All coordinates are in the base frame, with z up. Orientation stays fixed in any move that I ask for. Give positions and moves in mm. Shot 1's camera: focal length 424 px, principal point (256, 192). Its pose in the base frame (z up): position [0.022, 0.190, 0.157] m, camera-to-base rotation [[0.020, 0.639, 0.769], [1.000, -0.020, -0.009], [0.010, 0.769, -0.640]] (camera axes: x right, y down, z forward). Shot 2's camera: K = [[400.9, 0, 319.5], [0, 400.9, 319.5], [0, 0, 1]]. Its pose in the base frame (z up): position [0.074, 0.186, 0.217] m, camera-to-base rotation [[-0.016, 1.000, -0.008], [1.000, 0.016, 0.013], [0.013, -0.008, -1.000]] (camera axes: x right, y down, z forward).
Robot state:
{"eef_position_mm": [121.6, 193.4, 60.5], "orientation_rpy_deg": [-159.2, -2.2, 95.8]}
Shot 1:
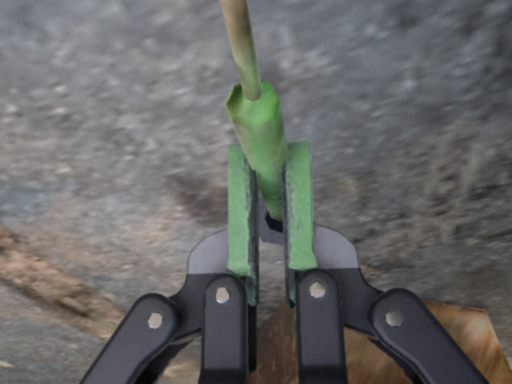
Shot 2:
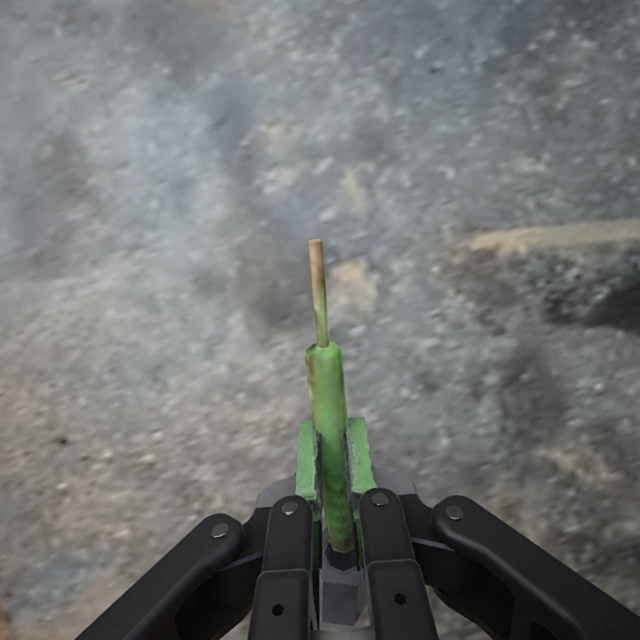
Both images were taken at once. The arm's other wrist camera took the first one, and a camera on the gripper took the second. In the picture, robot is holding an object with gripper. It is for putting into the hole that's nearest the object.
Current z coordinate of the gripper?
60.5 mm

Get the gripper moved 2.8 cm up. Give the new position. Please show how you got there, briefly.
Now at [121.6, 193.4, 60.5]
Move by [0.0, 0.0, 28.0]
x: 121.6 + 0.0 = 121.6
y: 193.4 + 0.0 = 193.4
z: 60.5 + 28.0 = 88.5
=> [121.6, 193.4, 88.5]

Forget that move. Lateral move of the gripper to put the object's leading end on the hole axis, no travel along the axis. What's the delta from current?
[1.7, -0.4, 2.7]

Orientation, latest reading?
[-159.2, -2.2, 95.8]
